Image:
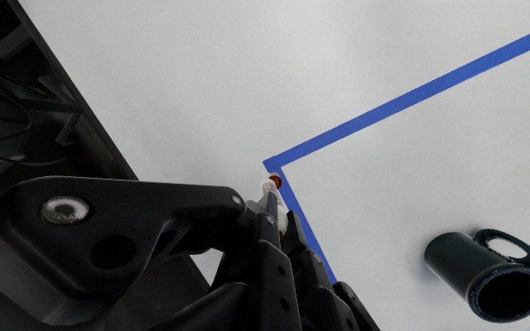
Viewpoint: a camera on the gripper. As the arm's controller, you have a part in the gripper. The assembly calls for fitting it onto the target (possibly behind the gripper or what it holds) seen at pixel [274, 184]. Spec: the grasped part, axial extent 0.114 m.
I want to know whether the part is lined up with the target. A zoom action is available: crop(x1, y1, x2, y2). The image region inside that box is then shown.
crop(230, 140, 330, 240)
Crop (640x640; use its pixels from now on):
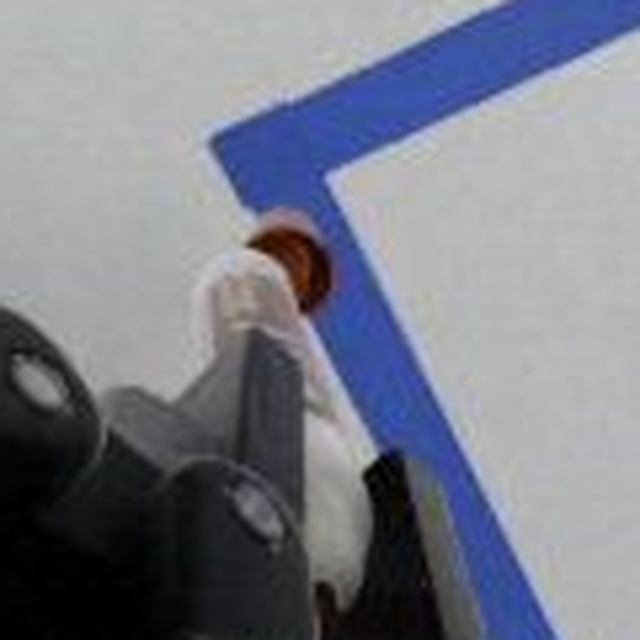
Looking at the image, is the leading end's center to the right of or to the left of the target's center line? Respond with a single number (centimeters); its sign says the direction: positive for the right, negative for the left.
-0.8
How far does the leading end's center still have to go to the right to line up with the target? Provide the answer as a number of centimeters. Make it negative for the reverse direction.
0.8
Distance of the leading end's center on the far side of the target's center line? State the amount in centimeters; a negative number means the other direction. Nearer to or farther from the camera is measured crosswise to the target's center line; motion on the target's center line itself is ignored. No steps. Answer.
0.1
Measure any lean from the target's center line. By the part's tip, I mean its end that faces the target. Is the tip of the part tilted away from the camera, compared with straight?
Yes
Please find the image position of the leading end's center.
(241, 296)
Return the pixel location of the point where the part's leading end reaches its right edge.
(290, 298)
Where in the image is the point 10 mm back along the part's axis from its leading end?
(244, 311)
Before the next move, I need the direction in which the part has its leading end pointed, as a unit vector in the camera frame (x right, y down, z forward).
[-0.04, -0.14, 0.99]
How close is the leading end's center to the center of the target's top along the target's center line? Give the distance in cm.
Hard to tell from this far: roughly 0 to 1.3 cm. A closer look would settle it.
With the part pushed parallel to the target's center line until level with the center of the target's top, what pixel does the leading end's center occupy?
(242, 285)
